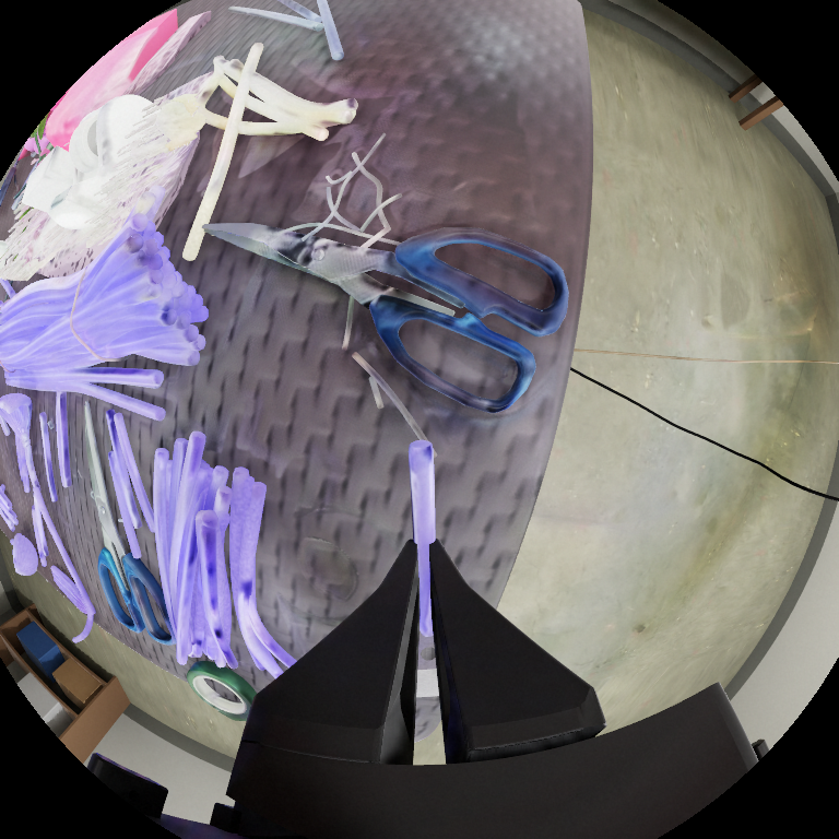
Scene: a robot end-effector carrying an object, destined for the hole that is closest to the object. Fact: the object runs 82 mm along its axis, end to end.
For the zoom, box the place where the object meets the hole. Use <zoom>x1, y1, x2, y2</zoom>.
<zoom>330, 580, 480, 730</zoom>
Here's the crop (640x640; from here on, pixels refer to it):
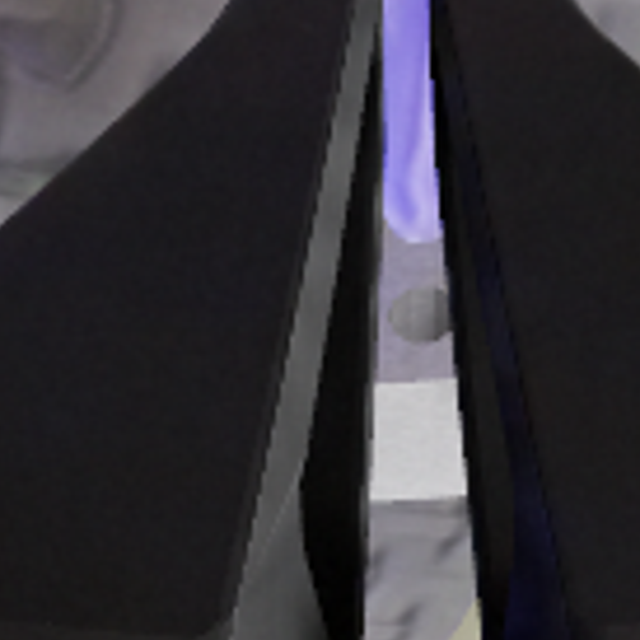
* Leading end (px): [420, 223]
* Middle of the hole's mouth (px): [424, 314]
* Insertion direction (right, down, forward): [0.03, 0.94, 0.35]
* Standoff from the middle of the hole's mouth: 30.2 mm
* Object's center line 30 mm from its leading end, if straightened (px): [416, 26]
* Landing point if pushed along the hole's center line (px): [423, 362]
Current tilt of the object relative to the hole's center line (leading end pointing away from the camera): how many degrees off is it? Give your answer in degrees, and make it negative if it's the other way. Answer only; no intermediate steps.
-4
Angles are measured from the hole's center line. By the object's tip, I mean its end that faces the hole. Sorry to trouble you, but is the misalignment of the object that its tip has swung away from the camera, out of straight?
No
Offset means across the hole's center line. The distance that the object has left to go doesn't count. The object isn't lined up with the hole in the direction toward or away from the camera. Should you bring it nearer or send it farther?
Farther
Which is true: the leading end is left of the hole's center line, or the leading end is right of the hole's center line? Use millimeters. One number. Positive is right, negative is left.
-0.2
